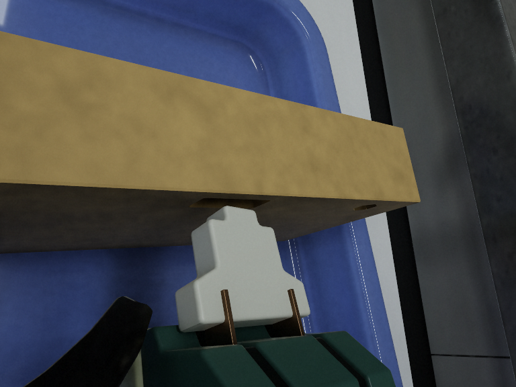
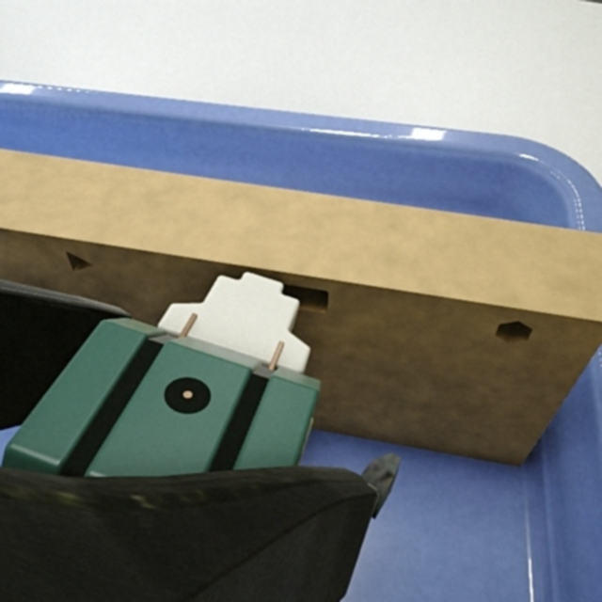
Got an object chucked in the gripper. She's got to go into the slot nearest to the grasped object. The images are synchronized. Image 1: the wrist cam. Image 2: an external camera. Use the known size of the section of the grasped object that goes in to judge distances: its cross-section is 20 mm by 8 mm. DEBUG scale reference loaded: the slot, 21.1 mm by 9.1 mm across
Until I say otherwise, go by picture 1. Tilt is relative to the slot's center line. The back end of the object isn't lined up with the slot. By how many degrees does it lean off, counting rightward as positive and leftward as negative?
+4°
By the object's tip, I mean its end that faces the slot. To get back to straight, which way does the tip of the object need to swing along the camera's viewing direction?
Toward the camera
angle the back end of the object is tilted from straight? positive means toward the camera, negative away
+12°
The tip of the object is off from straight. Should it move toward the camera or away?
toward
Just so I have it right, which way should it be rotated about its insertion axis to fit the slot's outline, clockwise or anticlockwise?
Anticlockwise
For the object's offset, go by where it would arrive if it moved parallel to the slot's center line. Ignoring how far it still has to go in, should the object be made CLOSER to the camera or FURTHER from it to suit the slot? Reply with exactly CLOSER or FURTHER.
FURTHER
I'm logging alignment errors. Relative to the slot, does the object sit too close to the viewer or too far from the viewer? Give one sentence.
It sits too close to the viewer.
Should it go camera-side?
No.
